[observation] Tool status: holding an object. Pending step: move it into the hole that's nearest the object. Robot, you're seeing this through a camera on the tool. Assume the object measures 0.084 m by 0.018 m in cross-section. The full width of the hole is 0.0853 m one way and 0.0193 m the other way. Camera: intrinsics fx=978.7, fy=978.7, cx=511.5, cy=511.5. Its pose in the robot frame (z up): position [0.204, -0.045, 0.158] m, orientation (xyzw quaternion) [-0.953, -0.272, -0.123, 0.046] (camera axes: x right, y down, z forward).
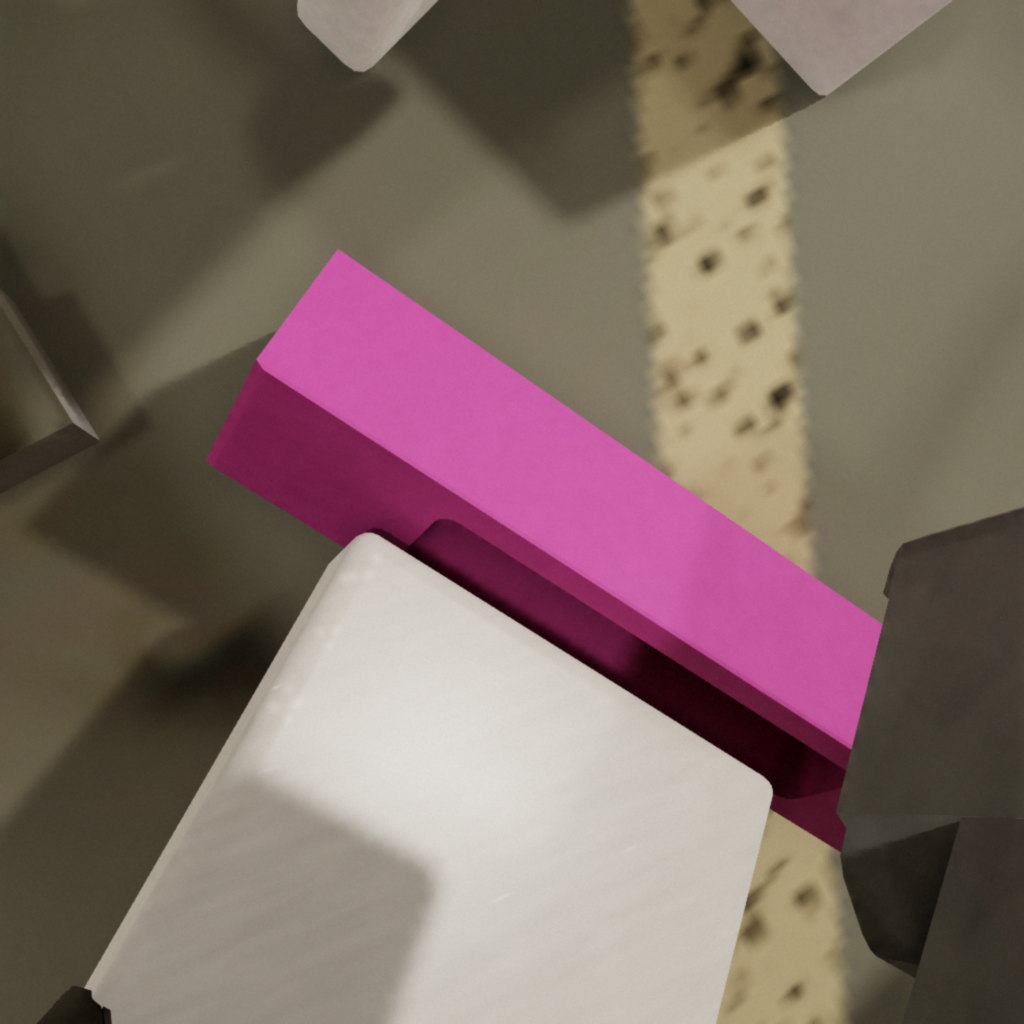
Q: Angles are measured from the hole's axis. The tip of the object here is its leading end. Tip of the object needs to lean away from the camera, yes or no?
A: Yes
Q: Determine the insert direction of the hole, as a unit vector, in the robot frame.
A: [0.00, 0.89, -0.46]
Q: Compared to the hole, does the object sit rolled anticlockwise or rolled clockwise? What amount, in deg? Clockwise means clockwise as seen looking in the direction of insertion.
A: 1° clockwise
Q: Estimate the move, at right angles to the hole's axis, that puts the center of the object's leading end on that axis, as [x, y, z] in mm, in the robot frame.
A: [9.5, 3.1, 6.0]
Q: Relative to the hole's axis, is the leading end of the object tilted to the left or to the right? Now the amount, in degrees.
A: 2° right
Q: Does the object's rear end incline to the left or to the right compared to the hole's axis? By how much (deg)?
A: 2° left
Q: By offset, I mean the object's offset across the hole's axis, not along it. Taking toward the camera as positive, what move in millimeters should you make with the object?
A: 2.2 mm
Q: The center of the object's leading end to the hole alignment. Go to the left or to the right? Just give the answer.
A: Right
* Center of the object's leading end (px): x=560, y=670
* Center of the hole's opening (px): x=632, y=672
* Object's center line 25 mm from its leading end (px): x=505, y=808
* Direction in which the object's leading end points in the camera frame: [0.37, -0.78, 0.51]
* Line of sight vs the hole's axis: 61°
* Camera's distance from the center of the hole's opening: 16.7 cm
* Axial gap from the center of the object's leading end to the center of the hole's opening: 3.0 mm
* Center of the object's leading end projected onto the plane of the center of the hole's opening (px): x=565, y=655
